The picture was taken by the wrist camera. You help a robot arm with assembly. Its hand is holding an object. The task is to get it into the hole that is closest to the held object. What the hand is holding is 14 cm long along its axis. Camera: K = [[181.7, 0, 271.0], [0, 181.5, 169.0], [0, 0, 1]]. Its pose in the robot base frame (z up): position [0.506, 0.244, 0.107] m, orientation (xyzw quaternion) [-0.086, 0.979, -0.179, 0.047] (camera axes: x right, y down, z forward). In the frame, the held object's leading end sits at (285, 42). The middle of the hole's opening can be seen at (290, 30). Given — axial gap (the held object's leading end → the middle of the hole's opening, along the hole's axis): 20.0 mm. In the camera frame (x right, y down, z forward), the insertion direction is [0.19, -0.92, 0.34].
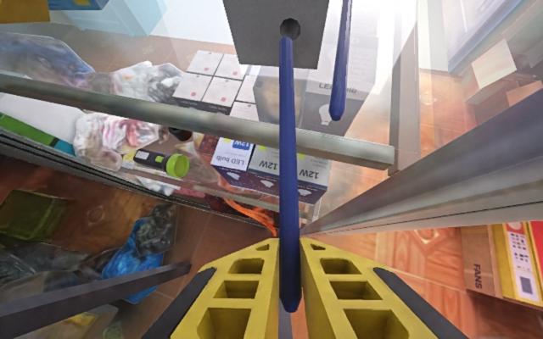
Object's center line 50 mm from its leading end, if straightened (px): (269, 112)
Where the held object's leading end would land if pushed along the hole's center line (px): (290, 21)

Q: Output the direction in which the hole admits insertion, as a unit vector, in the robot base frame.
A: [0.00, -1.00, 0.00]

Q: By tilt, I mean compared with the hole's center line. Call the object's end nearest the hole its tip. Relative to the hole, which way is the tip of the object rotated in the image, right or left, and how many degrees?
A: Left, 12 degrees

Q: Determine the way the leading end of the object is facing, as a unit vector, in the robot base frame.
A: [0.17, -0.96, 0.20]

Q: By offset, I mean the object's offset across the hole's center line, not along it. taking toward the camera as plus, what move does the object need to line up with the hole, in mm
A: -5.2 mm

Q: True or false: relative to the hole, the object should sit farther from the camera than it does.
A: True

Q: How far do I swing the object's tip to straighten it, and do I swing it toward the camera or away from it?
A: 9°, away from the camera

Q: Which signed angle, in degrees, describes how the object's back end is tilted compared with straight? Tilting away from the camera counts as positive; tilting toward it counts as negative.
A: +9°

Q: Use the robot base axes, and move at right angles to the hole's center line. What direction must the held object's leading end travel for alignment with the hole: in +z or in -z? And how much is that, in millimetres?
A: -z, 5.2 mm
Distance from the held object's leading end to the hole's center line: 5.2 mm
